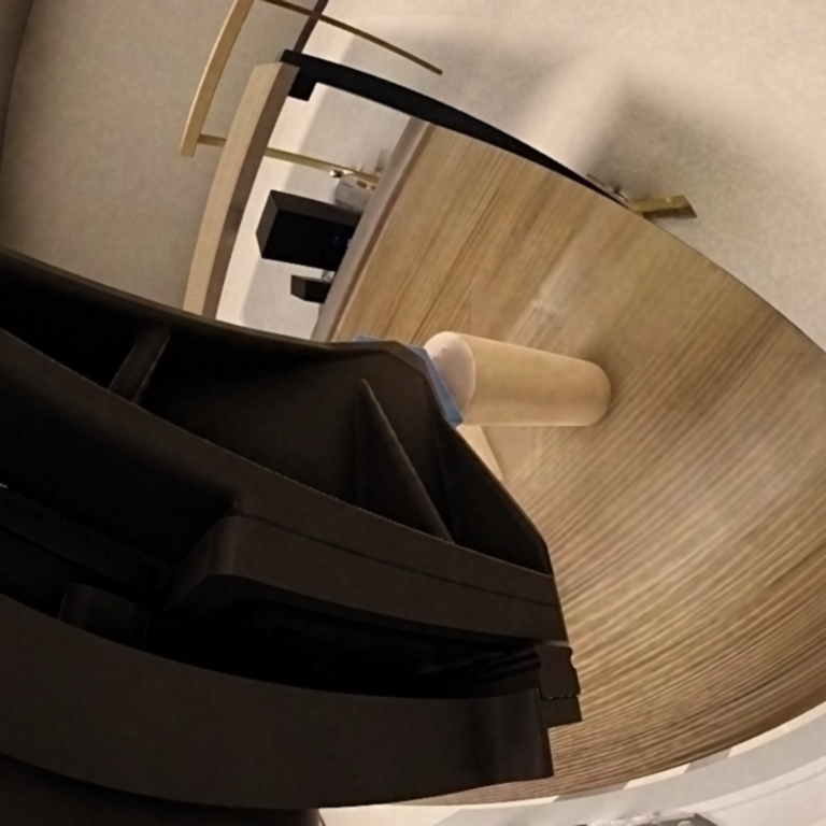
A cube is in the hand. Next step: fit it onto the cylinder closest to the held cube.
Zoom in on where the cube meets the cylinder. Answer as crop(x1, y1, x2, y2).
crop(220, 270, 490, 540)
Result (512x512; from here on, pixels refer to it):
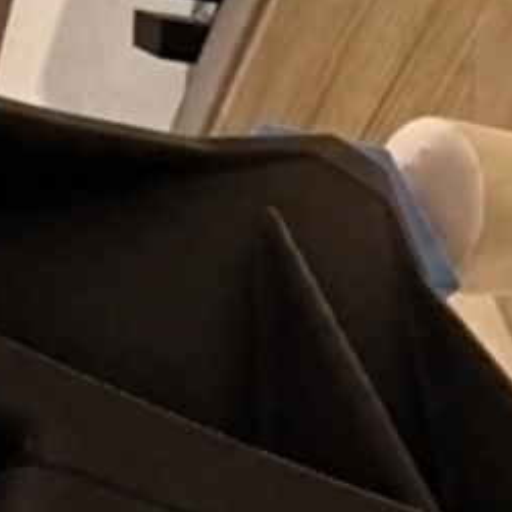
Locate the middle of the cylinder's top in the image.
(417, 204)
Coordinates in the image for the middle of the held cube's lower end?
(361, 264)
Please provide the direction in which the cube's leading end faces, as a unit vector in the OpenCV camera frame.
[0.61, 0.01, 0.79]
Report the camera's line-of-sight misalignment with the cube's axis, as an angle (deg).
38°
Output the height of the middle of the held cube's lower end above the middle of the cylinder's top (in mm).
7.6 mm
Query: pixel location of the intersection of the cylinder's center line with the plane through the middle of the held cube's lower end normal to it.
(381, 201)
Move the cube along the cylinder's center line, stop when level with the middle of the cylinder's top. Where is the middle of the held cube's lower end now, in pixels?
(396, 265)
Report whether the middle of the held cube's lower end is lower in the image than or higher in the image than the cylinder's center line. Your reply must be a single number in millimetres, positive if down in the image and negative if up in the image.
10.5
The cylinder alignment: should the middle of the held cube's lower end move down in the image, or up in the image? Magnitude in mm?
Up, 10.5 mm
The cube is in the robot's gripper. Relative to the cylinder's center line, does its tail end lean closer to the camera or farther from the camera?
Closer
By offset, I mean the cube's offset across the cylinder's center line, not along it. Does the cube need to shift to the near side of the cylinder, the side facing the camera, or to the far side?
near
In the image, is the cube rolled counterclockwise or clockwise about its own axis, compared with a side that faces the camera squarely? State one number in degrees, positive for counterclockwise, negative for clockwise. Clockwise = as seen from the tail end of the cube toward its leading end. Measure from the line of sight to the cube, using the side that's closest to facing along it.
34
